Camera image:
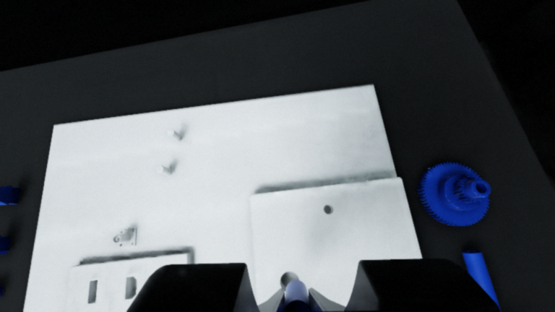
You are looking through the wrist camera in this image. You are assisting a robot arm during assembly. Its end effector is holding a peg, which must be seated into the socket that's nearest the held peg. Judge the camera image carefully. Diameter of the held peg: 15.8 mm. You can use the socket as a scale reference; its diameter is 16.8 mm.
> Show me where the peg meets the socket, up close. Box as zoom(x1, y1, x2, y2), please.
zoom(250, 212, 350, 312)
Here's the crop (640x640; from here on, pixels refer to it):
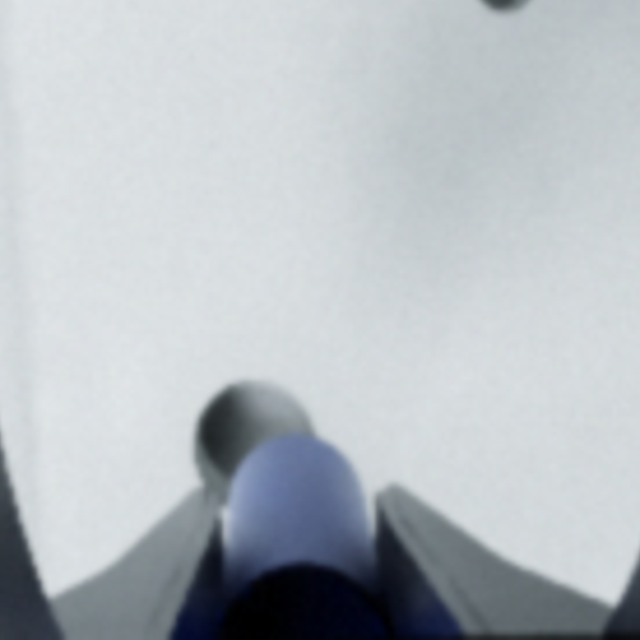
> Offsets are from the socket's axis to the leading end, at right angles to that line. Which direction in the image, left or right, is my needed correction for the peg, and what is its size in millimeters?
Left, 5.1 mm
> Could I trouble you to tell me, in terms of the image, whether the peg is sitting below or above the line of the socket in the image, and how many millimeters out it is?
Above, 2.6 mm
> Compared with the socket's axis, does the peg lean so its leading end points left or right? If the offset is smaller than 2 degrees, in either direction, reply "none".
none
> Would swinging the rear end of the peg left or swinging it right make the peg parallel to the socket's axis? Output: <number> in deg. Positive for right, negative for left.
0
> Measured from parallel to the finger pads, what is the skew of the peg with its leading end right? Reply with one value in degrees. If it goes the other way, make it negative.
1
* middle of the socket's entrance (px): (255, 447)
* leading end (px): (297, 508)
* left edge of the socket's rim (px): (194, 446)
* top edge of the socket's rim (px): (254, 379)
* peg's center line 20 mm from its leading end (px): (300, 563)
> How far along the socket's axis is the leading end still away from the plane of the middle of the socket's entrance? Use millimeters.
Hard to tell from nearly end-on: roughly 23 to 47 mm. A side view would settle it.
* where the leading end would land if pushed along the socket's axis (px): (292, 427)
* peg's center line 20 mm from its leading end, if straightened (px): (302, 568)
